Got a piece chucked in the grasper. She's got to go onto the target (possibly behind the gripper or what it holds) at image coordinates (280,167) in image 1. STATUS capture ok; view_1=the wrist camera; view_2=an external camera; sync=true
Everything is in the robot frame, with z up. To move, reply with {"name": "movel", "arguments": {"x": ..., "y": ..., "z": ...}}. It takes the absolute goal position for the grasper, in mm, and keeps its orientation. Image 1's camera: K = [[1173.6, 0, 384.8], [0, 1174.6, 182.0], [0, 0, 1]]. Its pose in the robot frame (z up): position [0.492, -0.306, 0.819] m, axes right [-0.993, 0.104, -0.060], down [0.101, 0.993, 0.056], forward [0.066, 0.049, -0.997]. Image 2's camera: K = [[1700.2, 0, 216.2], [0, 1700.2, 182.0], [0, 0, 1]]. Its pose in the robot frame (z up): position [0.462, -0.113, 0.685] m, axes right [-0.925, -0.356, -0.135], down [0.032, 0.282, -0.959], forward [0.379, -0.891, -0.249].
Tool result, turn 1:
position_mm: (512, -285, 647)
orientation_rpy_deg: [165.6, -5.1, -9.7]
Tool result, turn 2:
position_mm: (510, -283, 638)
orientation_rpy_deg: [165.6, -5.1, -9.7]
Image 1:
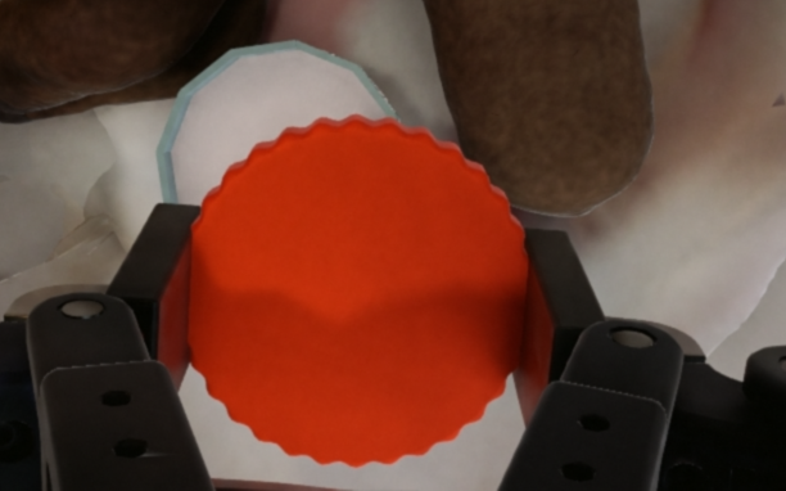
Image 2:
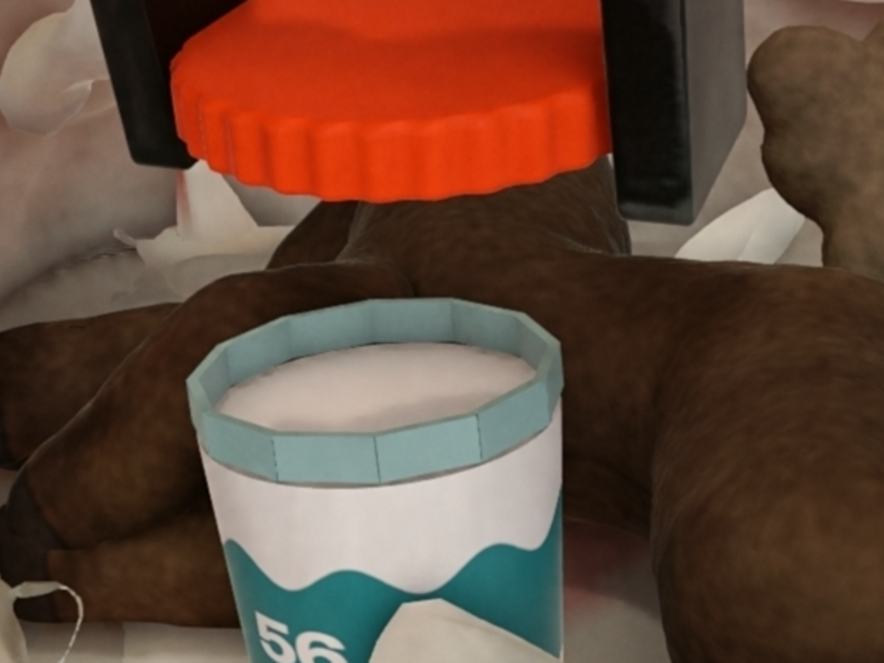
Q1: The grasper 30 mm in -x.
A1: {"name": "movel", "arguments": {"x": 480, "y": -283, "z": 638}}
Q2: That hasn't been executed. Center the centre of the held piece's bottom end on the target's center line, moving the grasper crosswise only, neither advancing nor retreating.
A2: {"name": "movel", "arguments": {"x": 525, "y": -301, "z": 638}}
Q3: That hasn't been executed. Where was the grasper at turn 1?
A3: (512, -285, 647)
